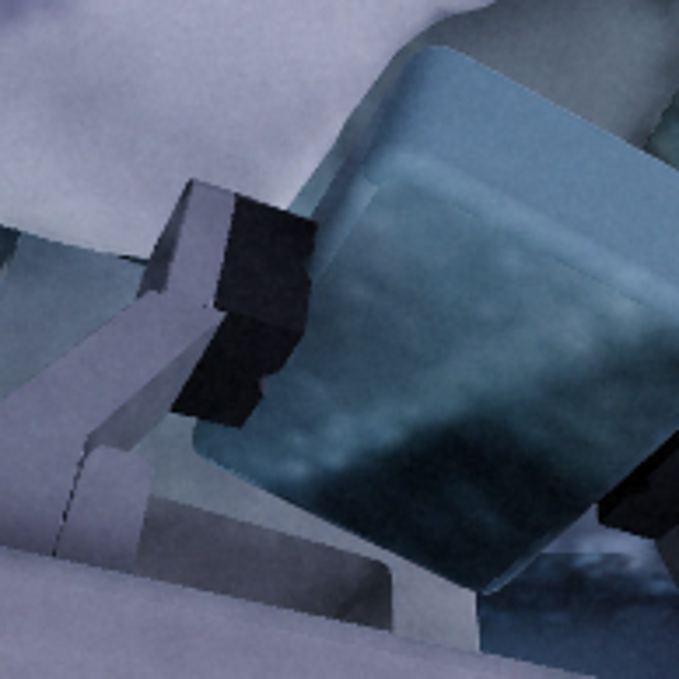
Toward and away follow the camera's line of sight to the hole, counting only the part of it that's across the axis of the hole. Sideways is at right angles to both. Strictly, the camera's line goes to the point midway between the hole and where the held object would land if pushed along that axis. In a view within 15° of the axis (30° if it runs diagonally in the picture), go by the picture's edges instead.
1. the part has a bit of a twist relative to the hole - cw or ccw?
cw
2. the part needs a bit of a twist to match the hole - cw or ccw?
ccw
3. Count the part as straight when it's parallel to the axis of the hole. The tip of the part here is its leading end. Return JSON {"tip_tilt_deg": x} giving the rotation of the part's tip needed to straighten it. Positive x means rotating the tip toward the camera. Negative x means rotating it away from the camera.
{"tip_tilt_deg": 11}
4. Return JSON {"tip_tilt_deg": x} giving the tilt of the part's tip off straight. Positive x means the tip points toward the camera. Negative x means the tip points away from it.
{"tip_tilt_deg": -11}
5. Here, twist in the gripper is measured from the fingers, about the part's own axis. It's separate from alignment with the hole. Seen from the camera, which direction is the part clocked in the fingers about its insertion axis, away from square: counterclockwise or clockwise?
clockwise
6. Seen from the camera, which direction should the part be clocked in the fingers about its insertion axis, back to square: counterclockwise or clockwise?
counterclockwise
